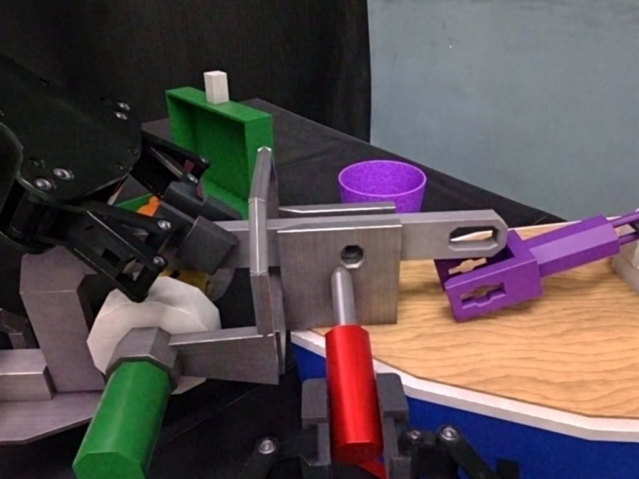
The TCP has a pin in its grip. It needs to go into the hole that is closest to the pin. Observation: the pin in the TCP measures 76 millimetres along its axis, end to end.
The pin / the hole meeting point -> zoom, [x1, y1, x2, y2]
[290, 220, 400, 330]
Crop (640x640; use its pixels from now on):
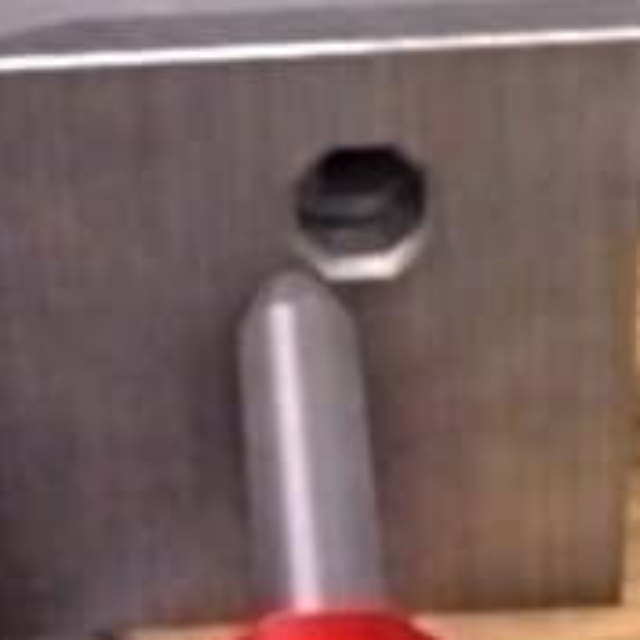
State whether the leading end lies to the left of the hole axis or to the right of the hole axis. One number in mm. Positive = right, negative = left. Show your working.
Leading end at [292, 289], hole at [363, 210]
Gap along the axis ≈ 2.3 mm
Pushed straight in, it lands at [290, 271]
Its miss has a component of 80.7 px left
Scale that way ≈ 14.11 px/mm
Offset = 80.7 / 14.11 = 5.7 mm
Answer: -5.7
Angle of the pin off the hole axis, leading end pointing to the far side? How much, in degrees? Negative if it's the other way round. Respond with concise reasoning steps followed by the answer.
If it were straight, the pin would be seen about 35° from end-on
It's seen about 48° from end-on
Its rear end leans 48 - 35 = 13° to the far side, so its leading end points to the near side
Answer: -13
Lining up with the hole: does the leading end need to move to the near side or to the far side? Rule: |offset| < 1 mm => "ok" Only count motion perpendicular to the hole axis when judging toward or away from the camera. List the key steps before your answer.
Leading end at [292, 289], hole at [363, 210]
Gap along the axis ≈ 2.3 mm
Pushed straight in, it lands at [290, 271]
Its miss has a component of 51.2 px to the far side
Scale that way ≈ 11.73 px/mm
Offset = 51.2 / 11.73 = 4.4 mm
Answer: near side
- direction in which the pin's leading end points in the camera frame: [-0.04, -0.70, 0.71]
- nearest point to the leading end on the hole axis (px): [365, 227]
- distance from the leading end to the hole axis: 7.2 mm
